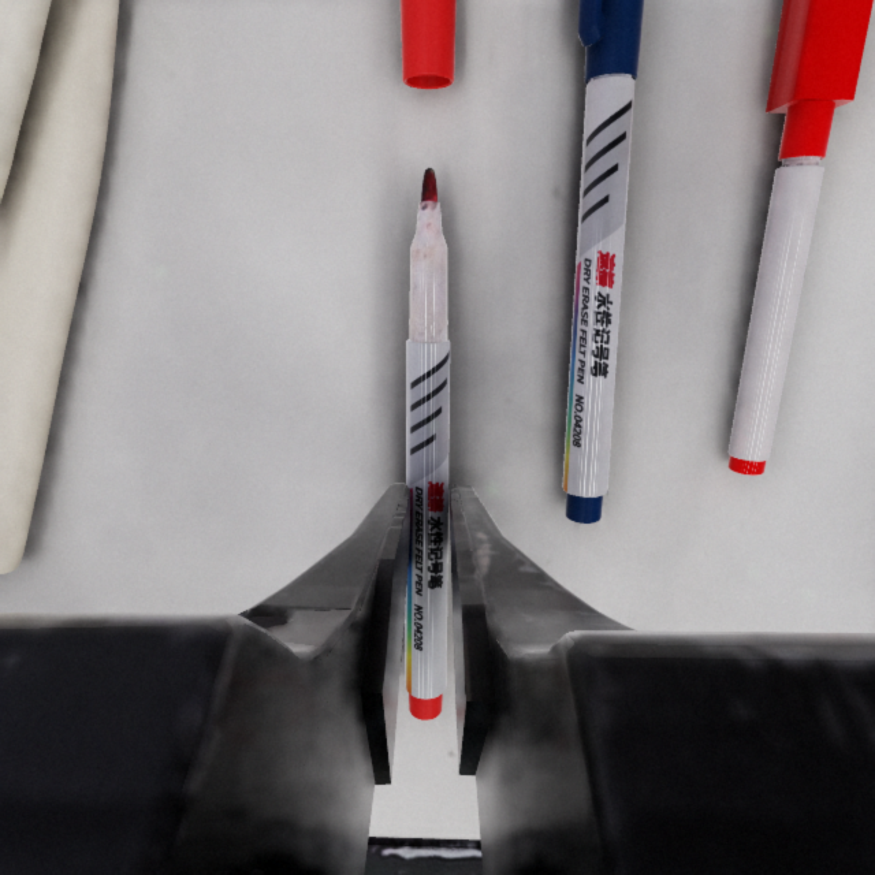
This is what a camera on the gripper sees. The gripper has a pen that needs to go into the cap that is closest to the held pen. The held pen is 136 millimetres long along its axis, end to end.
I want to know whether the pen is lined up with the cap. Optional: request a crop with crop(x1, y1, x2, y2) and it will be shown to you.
crop(240, 0, 570, 330)
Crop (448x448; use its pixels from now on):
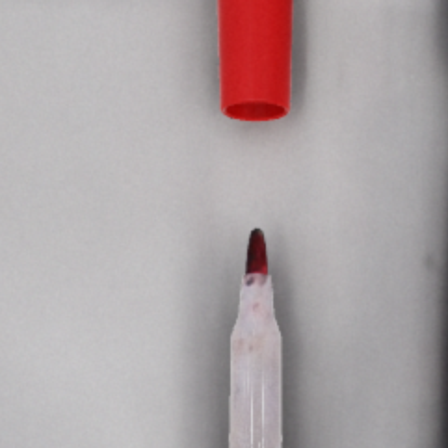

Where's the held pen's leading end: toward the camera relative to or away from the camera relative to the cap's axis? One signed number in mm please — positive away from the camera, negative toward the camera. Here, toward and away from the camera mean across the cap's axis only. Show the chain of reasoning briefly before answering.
Leading end at [257, 228], cap at [255, 112]
Gap along the axis ≈ 17.1 mm
Pushed straight in, it lands at [256, 103]
Its miss has a component of 8.2 px toward the camera
Scale that way ≈ 1.93 px/mm
Offset = 8.2 / 1.93 = 4.2 mm
=> -4.2

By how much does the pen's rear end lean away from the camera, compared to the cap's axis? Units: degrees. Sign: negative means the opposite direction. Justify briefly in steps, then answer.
If it were straight, the pen would be seen about 82° from end-on
It's seen about 81° from end-on
Its rear end leans 82 - 81 = 1° toward the camera, so its leading end points away from the camera
=> -1
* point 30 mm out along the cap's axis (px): [255, 316]
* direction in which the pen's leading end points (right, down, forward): [0.01, -0.96, -0.26]
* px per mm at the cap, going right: 6.5
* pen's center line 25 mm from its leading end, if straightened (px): [257, 393]
